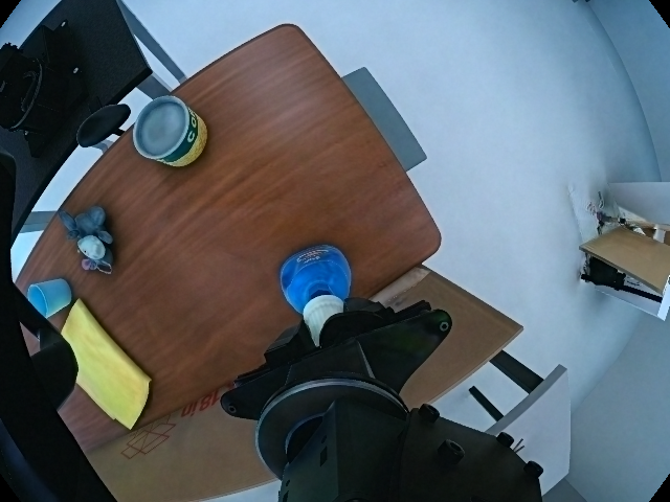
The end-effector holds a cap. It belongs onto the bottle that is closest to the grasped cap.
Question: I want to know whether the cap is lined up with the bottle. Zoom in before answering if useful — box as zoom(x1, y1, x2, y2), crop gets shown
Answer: zoom(270, 230, 380, 340)
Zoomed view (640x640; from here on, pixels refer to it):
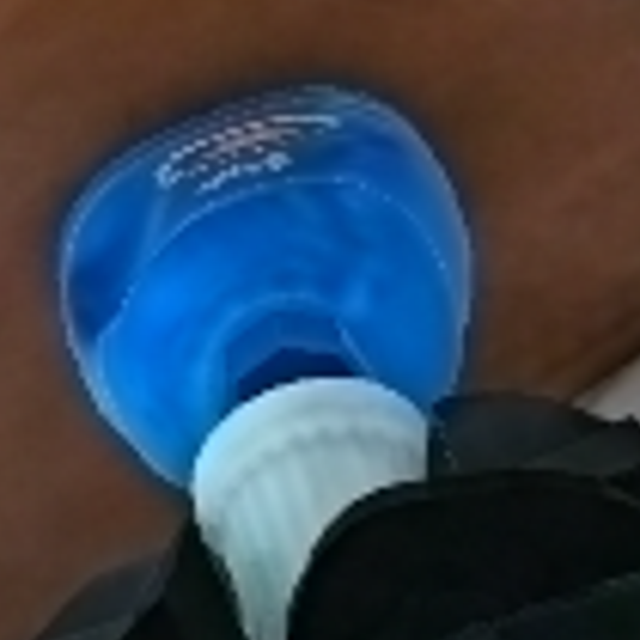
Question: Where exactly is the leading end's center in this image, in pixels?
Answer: [311, 465]
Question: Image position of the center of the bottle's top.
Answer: [300, 414]
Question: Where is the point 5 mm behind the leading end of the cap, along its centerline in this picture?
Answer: [322, 497]
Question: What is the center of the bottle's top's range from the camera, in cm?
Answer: 19.7 cm
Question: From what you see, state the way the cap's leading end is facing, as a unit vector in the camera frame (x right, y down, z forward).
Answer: [-0.25, -0.51, 0.82]
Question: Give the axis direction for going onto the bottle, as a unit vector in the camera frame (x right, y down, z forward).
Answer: [-0.12, -0.14, 0.98]
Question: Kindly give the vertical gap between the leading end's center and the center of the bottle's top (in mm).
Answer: 26.0 mm
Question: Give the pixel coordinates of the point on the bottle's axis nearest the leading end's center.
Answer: [318, 490]
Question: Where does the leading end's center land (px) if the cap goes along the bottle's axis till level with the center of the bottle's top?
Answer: [295, 392]
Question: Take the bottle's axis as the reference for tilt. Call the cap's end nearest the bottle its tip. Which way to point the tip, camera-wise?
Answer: Away from the camera.
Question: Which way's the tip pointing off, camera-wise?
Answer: Toward the camera.
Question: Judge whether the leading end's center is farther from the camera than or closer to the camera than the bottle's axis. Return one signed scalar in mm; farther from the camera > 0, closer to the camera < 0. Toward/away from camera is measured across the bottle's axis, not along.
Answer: -2.9
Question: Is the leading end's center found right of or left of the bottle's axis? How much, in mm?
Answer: Left, 0.1 mm
